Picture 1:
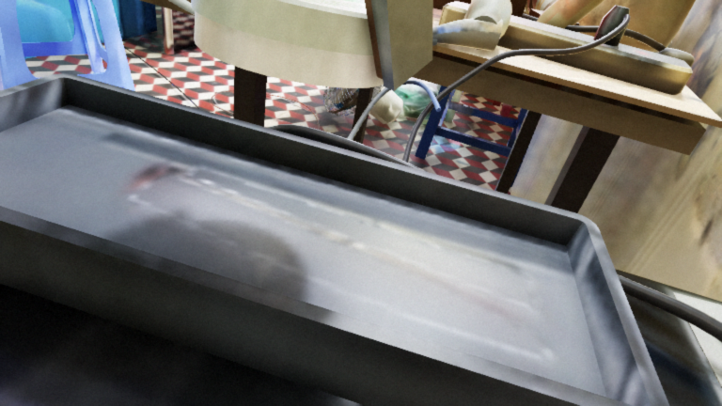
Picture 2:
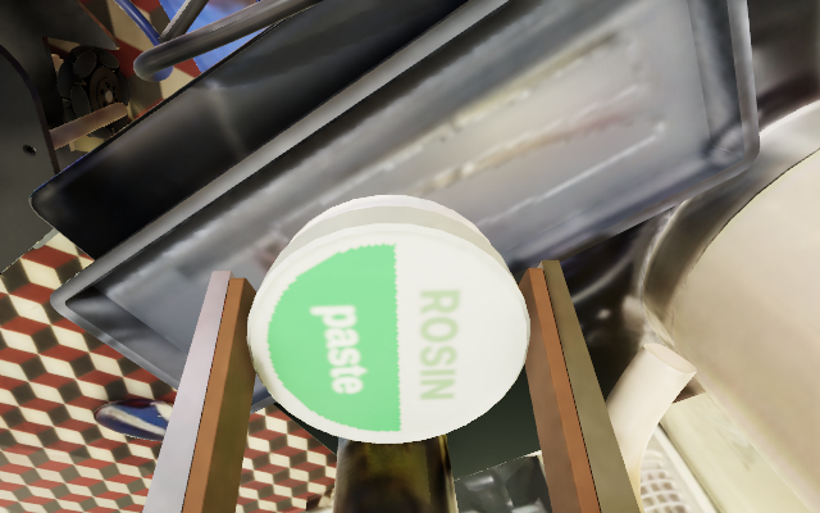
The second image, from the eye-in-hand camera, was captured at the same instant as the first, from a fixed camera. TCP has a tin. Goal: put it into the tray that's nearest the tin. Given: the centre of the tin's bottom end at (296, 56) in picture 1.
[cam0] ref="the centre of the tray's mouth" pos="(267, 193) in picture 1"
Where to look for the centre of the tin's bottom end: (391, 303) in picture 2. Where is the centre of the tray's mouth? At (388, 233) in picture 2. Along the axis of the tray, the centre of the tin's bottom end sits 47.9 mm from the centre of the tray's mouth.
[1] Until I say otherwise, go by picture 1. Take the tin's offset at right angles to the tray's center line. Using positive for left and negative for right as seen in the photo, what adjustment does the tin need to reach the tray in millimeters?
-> +5.6 mm
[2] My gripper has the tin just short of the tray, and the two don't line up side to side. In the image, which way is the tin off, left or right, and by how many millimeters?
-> Right, 5.6 mm
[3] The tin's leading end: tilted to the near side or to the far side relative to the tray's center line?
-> near side
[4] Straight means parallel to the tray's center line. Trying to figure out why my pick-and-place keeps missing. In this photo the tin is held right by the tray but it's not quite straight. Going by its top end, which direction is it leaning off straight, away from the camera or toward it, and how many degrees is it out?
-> Away from the camera, 4.0°
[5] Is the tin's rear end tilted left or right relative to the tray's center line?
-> right
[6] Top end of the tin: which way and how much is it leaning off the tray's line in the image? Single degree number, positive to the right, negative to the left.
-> 2.7°
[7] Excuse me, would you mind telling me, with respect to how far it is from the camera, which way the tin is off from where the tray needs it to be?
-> Too far from the camera
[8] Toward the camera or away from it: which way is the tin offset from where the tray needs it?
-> Away
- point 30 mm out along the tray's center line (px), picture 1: (273, 114)
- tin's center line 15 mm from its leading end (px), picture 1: (304, 3)
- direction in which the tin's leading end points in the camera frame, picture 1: [-0.21, 0.85, 0.48]
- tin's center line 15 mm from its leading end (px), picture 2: (391, 343)
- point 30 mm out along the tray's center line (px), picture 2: (390, 283)
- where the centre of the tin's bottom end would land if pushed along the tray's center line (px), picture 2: (387, 216)
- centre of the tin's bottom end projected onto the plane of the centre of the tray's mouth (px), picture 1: (283, 188)
